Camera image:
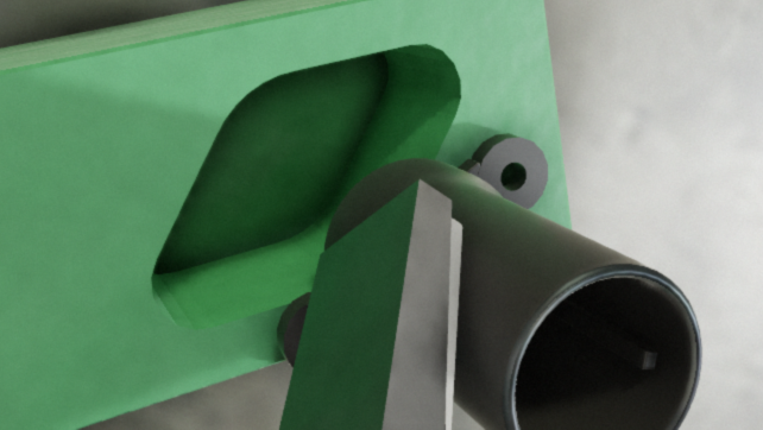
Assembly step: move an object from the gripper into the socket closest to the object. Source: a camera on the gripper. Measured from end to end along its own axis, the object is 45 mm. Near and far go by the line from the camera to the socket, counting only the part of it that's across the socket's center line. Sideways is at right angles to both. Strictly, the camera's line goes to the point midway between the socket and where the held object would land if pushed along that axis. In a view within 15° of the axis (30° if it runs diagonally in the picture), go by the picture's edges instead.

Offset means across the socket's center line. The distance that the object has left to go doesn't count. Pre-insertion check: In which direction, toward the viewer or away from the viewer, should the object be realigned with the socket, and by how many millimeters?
Toward the viewer, 16 mm
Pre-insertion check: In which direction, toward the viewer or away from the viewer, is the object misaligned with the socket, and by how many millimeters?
Away from the viewer, 16 mm
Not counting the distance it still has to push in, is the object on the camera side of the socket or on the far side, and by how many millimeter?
On the far side, 16 mm.
